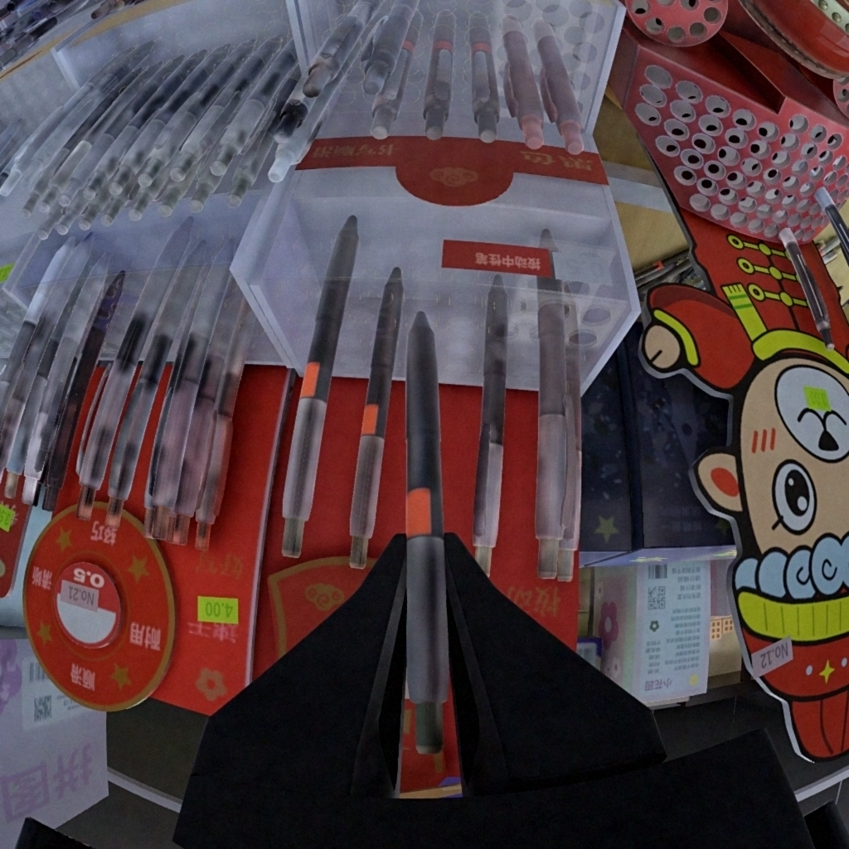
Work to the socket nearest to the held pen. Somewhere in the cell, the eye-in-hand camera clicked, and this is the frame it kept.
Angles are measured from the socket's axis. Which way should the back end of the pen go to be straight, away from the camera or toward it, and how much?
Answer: Away from the camera, 14 degrees.
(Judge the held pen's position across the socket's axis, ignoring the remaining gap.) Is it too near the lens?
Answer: No
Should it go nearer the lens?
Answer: Yes
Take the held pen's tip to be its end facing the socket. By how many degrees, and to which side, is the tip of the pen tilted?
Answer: 5° to the left
